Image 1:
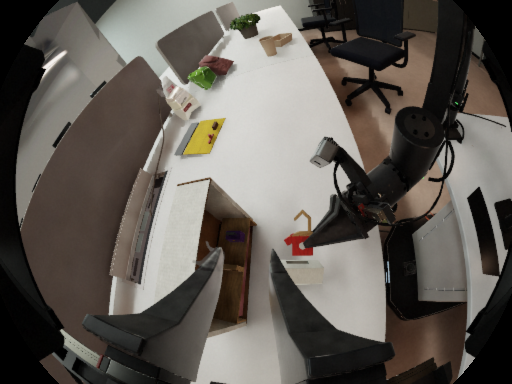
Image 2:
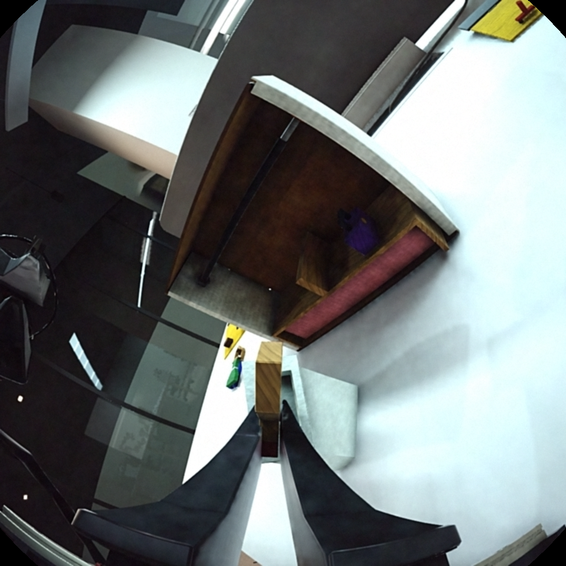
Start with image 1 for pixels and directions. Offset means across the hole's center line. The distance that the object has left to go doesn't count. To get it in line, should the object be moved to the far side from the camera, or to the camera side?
To the far side from the camera, 6.7 mm.
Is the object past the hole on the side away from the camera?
No
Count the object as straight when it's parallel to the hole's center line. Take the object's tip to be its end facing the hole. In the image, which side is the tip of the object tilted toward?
Right
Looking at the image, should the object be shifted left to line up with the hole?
Yes
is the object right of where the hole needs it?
yes
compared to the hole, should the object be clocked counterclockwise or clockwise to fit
counterclockwise
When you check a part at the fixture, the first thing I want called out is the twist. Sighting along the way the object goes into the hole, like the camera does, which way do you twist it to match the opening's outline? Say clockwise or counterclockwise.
counterclockwise
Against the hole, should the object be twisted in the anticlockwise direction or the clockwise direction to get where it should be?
anticlockwise
